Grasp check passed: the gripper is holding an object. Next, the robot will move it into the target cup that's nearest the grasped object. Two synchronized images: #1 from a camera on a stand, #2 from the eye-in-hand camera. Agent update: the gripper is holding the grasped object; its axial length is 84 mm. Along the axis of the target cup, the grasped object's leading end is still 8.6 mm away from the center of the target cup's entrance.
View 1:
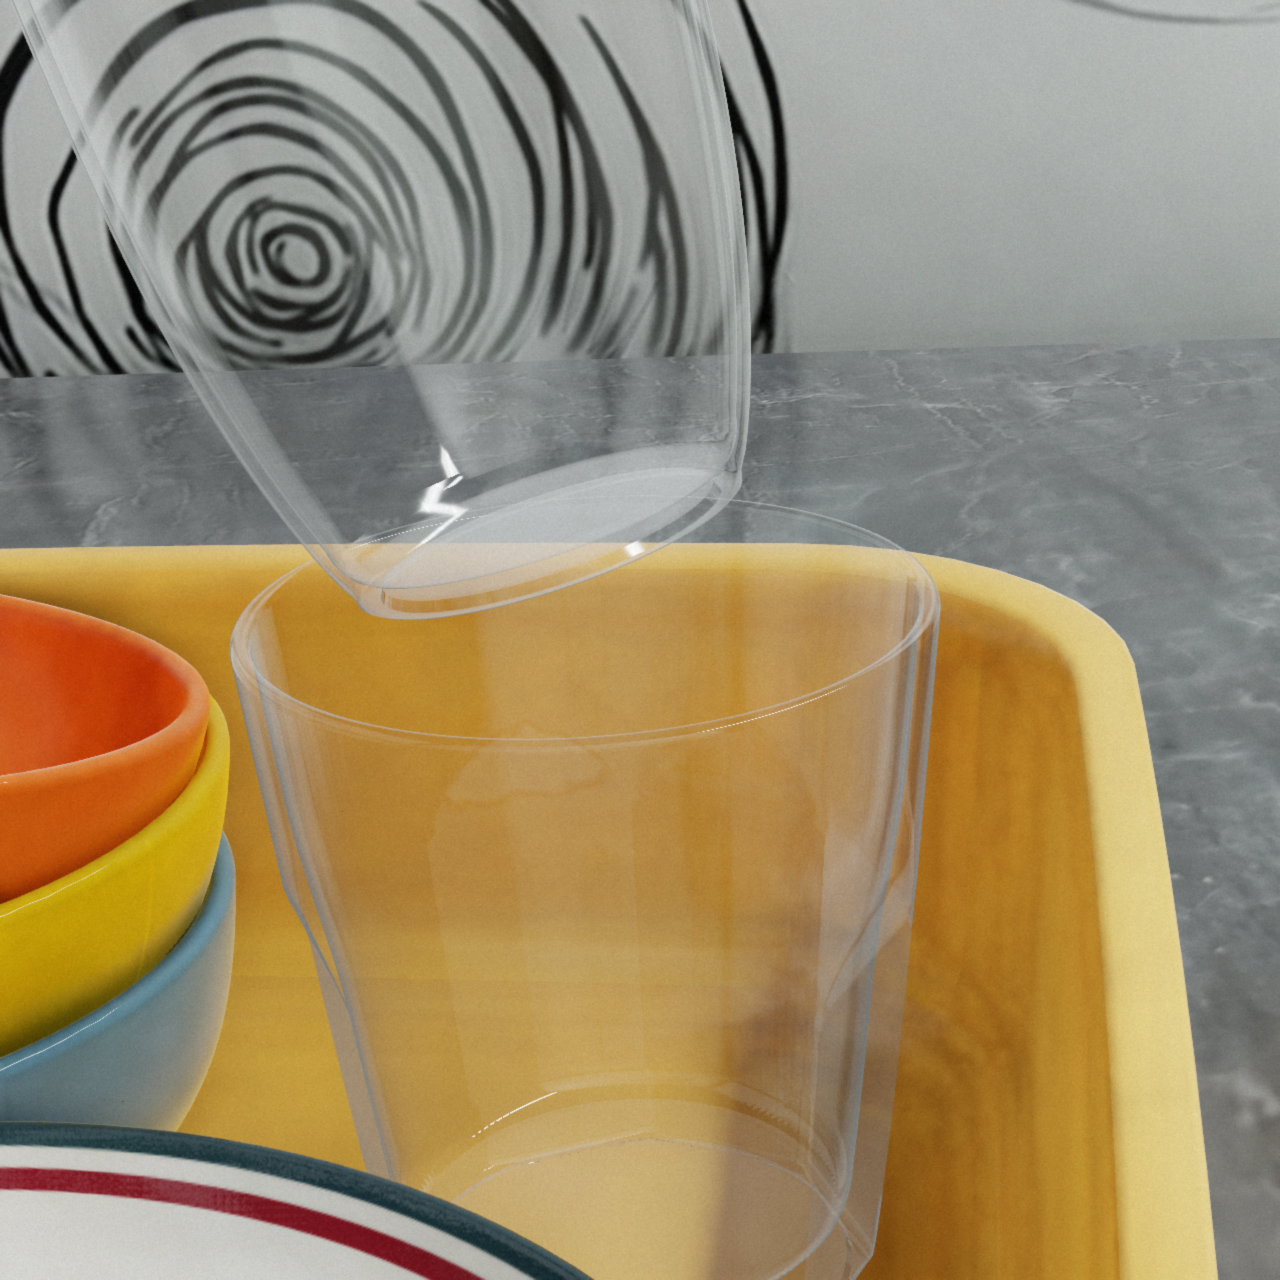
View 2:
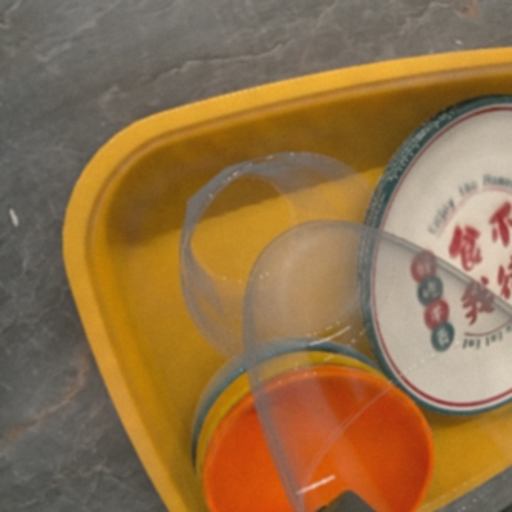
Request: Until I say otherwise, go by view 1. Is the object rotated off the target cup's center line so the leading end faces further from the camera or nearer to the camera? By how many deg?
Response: nearer, 5°
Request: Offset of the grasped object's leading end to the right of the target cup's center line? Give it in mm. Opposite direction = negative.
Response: -3
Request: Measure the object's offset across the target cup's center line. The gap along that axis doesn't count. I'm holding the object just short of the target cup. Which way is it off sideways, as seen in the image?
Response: Left.
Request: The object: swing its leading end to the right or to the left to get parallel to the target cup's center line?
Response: left
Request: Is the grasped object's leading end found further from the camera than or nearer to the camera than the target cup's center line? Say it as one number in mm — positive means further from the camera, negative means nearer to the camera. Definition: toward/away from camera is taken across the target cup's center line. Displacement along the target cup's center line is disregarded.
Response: -1
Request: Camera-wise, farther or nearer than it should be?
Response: Nearer
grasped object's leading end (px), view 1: [550, 542]
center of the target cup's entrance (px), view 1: [584, 605]
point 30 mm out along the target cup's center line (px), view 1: [566, 358]
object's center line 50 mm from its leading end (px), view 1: [411, 126]
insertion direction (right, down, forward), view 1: [0.06, 0.93, 0.36]
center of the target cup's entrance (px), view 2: [296, 268]
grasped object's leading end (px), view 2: [311, 280]
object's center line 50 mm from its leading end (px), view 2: [379, 371]
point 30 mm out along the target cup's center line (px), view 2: [329, 292]
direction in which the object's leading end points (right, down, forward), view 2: [-0.42, -0.44, 0.80]
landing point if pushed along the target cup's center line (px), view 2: [303, 274]
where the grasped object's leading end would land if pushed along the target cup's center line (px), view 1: [555, 611]
